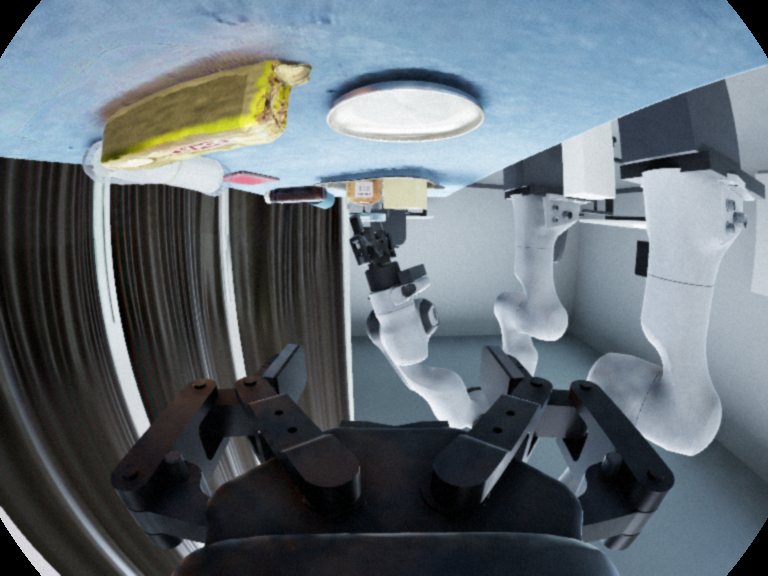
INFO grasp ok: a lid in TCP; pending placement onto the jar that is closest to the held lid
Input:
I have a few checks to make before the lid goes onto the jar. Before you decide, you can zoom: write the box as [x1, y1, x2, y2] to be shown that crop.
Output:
[320, 150, 420, 250]
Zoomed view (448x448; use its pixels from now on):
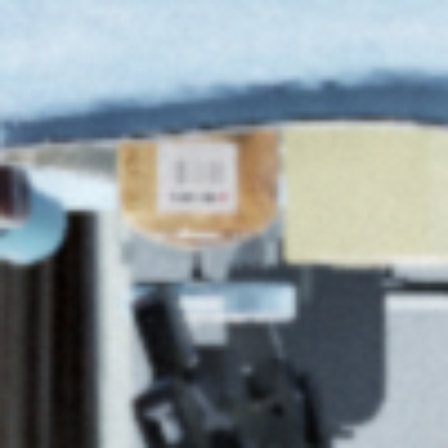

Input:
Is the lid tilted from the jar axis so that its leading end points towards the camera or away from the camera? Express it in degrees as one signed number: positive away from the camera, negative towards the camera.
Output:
1

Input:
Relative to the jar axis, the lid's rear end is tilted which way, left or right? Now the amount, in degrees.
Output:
1° right
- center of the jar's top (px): (198,264)
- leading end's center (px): (208,289)
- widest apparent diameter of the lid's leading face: 173 px
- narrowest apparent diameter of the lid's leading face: 9 px
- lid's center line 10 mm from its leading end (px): (208,310)
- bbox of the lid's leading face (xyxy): [121, 284, 294, 294]
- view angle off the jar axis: 87°
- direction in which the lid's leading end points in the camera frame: [-0.02, -0.98, -0.18]
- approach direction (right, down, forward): [-0.01, -0.98, -0.20]
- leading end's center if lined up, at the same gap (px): (198,291)
